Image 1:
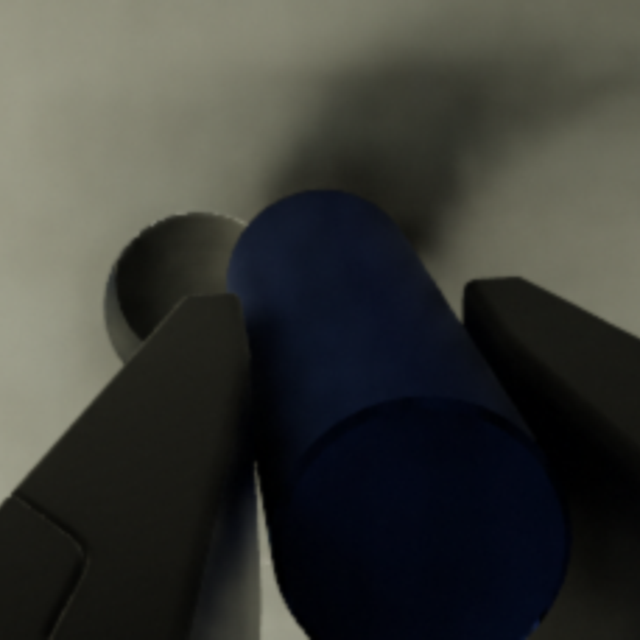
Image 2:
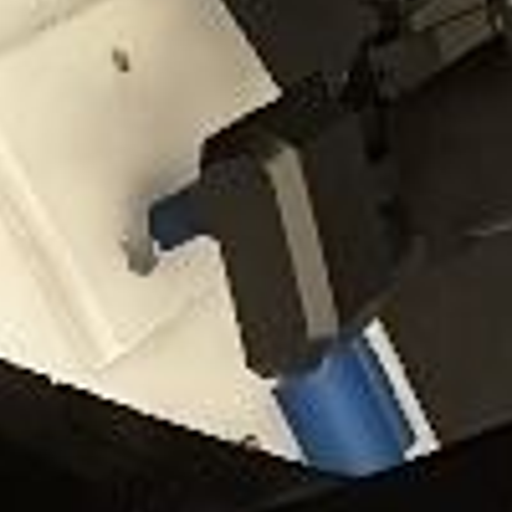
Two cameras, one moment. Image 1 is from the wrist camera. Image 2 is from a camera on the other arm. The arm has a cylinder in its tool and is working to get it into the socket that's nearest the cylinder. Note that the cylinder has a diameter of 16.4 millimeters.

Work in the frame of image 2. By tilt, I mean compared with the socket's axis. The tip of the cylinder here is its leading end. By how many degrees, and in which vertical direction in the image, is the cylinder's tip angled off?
7° up

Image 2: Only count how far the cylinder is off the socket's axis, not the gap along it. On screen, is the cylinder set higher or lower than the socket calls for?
higher

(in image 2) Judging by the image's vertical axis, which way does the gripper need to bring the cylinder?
Down

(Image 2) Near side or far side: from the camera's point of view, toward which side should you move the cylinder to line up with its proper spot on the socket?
Near side

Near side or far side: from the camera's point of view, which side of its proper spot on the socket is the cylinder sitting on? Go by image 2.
Far side
